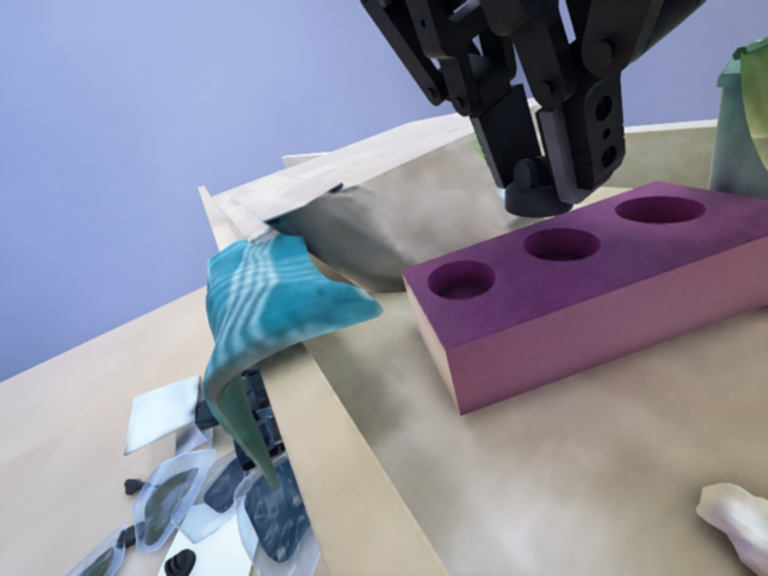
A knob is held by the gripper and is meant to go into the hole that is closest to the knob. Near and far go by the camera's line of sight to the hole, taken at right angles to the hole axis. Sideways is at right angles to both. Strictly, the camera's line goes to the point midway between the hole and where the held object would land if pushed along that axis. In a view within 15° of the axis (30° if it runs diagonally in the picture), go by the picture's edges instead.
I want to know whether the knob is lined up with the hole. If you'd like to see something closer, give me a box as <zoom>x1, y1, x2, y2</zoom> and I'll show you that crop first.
<zoom>440, 130, 610, 300</zoom>
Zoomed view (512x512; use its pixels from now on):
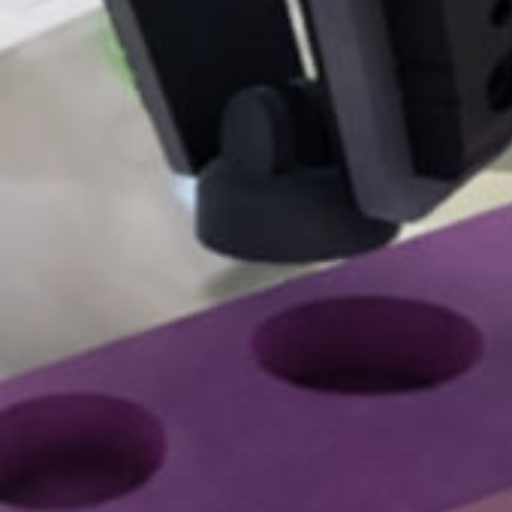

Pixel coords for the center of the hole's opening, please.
(359, 341)

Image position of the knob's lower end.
(293, 232)

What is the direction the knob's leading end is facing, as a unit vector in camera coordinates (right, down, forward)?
[0.19, 0.84, 0.50]

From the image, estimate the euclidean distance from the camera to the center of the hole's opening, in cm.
14.8 cm

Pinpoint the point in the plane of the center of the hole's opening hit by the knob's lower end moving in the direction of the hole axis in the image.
(294, 311)

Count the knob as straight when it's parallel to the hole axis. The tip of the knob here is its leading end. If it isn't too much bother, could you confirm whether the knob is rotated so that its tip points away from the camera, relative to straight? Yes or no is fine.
No

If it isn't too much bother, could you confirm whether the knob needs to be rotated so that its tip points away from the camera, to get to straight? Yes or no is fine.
Yes

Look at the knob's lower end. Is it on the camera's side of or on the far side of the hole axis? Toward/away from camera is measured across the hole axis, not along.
Far side

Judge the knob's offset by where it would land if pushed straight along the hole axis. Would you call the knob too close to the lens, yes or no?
No

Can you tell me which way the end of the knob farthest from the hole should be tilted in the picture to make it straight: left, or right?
Left

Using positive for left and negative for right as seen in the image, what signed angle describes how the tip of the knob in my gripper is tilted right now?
4°

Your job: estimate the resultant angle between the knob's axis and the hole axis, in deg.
5
